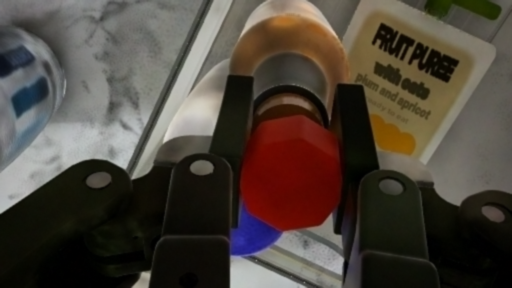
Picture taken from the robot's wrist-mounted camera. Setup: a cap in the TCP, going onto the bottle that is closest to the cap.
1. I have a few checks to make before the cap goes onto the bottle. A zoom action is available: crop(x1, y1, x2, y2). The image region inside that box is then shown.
crop(200, 80, 350, 230)
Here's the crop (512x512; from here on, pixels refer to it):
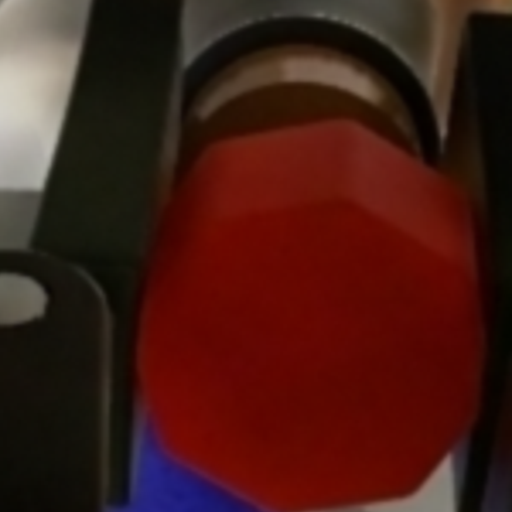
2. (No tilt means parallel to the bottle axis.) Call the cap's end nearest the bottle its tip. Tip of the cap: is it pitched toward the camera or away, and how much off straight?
Toward, 3.5°
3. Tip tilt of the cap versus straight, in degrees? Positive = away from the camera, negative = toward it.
-3.5°
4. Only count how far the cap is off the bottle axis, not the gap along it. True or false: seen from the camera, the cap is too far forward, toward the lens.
False
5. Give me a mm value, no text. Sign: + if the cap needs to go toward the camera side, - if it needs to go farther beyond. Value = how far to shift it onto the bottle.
0.6
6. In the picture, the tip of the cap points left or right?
right
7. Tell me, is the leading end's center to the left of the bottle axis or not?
no
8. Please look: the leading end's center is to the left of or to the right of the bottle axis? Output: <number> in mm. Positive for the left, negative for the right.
-0.8
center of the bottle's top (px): (298, 205)
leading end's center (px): (313, 277)
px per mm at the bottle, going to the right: 12.8
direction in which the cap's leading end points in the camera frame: [0.07, -0.41, 0.91]
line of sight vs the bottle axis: 20.1°
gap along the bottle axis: 13.3 mm
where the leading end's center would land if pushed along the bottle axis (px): (309, 212)
